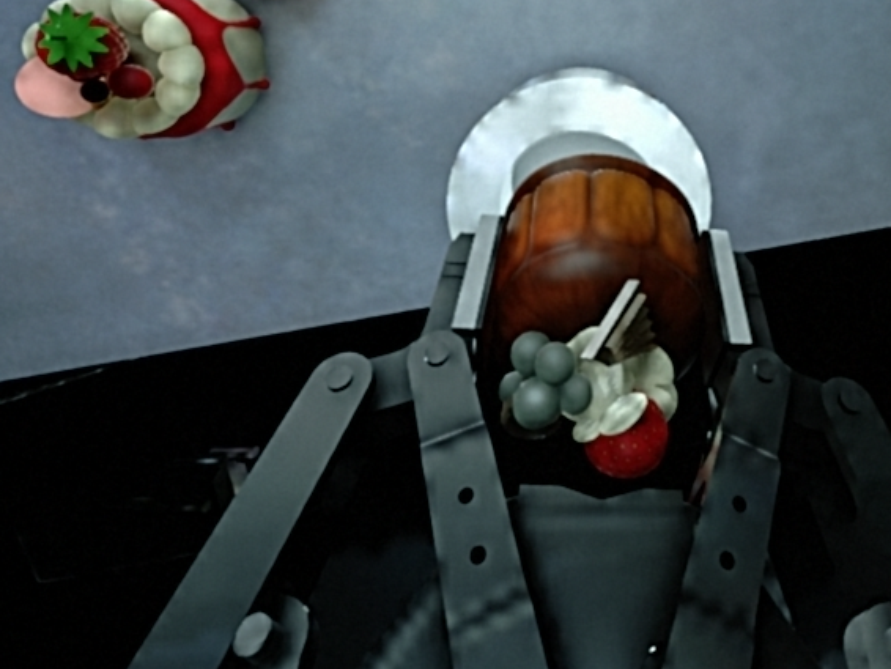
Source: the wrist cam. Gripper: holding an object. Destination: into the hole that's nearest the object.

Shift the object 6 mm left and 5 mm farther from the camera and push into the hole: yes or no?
No. Swing the object's rear end 3° right and 12° closer to the camera, pivoting on its leading end. Then make that move, and slide it straight in.
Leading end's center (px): [599, 239]
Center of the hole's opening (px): [581, 209]
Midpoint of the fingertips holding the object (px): [602, 248]
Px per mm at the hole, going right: 2.5
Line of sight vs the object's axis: 34°
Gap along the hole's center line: 46 mm
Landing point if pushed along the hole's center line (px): [596, 195]
